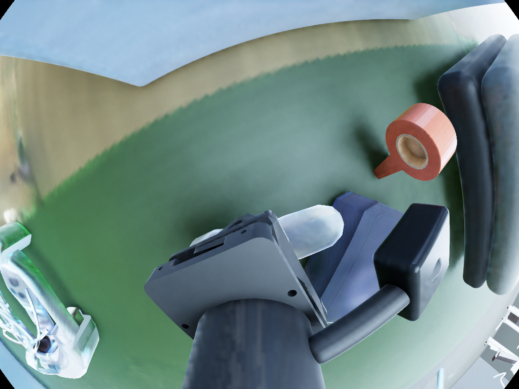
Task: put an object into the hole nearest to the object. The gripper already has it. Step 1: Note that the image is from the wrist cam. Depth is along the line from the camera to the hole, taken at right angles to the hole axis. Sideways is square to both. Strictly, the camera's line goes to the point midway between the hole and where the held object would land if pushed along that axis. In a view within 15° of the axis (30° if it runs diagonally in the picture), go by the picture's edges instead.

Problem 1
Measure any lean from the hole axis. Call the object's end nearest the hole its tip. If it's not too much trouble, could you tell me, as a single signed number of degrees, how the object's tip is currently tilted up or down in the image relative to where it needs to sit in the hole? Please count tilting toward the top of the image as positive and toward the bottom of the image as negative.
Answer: -19°

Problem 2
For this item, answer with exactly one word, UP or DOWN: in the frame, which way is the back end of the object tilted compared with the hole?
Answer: UP

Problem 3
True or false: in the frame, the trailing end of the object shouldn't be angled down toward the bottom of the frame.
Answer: False

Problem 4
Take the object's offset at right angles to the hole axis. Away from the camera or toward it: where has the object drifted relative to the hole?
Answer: Toward it

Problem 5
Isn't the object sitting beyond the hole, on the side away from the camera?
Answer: No

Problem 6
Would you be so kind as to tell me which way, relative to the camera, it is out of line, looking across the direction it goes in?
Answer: Toward the camera

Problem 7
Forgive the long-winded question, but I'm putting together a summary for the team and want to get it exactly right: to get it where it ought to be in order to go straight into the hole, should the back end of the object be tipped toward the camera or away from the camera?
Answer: Toward

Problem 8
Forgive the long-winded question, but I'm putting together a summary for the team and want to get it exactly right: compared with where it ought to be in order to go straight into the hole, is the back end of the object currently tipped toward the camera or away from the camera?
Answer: Away

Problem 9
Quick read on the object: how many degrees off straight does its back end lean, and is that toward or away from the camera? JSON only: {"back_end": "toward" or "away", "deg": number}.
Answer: {"back_end": "away", "deg": 8}
